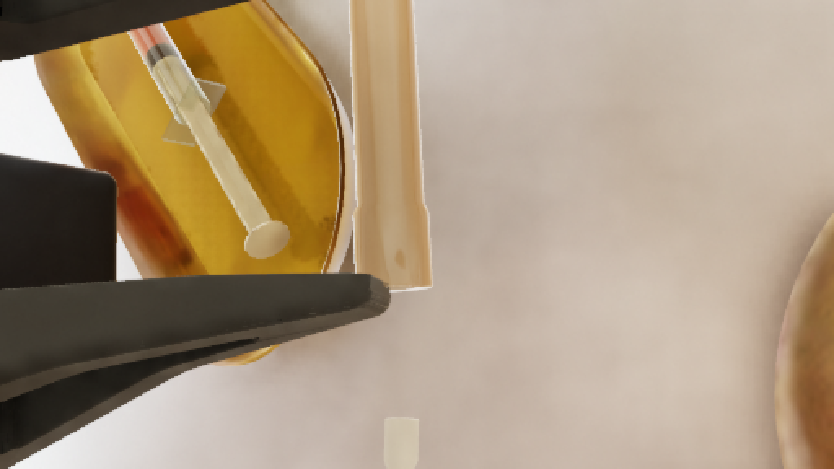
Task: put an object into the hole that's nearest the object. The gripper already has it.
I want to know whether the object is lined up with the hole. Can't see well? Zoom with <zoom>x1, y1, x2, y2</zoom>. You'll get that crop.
<zoom>210, 169, 510, 469</zoom>
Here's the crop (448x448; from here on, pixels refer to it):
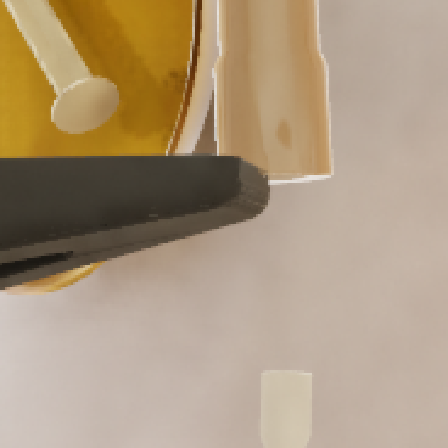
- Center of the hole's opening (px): [274, 176]
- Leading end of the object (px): [286, 371]
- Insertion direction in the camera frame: [-0.09, -0.99, 0.13]
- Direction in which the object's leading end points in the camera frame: [0.03, -0.99, 0.10]
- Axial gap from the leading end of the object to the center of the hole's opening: 15 mm
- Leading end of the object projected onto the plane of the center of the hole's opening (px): [269, 178]
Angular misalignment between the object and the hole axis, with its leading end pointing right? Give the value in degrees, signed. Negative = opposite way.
6.7
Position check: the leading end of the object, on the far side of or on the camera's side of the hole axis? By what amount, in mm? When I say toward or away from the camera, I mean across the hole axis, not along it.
Hard to tell from this view: probably between 7 mm to the camera's side and 5 mm to the far side. A closer look or another angle would help.
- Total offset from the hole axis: 2 mm
